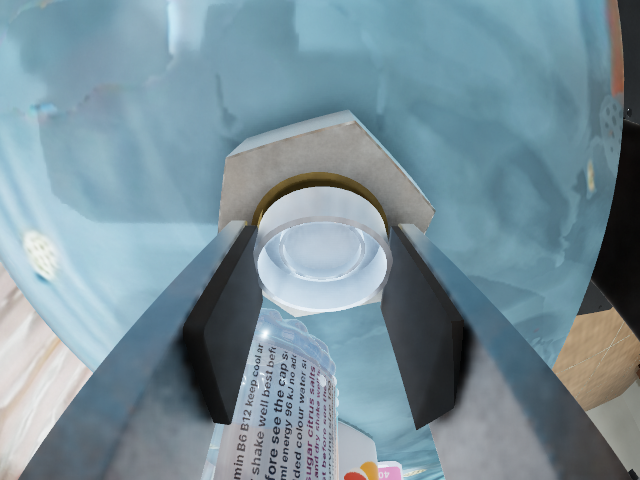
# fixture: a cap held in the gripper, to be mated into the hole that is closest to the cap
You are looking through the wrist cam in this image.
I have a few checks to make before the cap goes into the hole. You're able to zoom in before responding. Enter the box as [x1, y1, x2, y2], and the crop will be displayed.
[180, 110, 440, 370]
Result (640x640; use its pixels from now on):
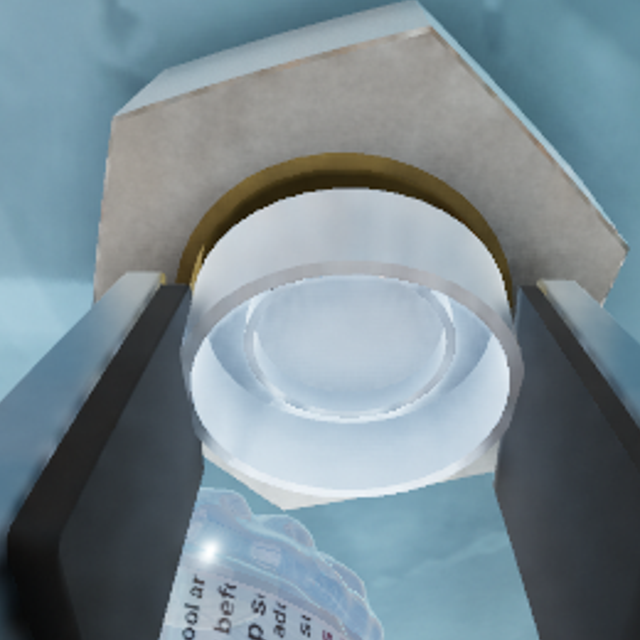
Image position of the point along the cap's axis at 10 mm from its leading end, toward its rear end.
(350, 384)
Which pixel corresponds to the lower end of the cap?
(349, 316)
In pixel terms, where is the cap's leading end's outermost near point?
(355, 182)
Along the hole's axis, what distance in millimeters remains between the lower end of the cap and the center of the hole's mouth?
5 mm
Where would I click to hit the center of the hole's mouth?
(343, 315)
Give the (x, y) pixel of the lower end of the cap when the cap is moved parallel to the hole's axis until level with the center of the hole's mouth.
(350, 293)
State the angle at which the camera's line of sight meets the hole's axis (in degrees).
31
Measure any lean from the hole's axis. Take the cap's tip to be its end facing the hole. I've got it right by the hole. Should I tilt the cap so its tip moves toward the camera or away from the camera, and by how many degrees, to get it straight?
Tip away from the camera, 10°
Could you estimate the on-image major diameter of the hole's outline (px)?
308
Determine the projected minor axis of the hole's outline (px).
265
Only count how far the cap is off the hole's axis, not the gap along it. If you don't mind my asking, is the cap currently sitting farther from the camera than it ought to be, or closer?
closer
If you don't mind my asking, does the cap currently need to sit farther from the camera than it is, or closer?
farther
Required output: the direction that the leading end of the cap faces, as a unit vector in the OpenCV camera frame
[0.00, -0.67, 0.74]
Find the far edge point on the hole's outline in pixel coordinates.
(339, 434)
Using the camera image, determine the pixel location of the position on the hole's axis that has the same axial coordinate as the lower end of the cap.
(342, 340)
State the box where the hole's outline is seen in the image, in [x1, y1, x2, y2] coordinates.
[189, 168, 497, 434]
